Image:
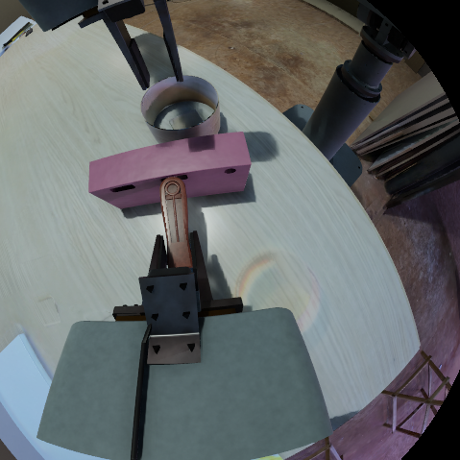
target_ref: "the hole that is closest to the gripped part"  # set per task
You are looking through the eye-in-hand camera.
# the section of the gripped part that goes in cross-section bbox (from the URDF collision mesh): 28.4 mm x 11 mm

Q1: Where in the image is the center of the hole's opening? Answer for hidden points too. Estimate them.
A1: [174, 178]

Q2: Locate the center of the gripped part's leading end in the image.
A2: [171, 177]

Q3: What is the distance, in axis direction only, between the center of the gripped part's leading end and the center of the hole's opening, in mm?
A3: 0.2 mm

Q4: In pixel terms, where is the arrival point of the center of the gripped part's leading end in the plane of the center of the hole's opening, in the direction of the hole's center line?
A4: [171, 177]

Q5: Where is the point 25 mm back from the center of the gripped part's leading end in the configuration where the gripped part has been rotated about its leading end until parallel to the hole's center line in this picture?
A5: [173, 199]

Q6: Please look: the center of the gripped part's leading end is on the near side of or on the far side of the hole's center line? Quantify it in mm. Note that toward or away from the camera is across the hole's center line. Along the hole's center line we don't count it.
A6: Can't tell exactly from this view: probably between 12.0 mm to the near side and 0.0 mm. A closer look or another angle would help.
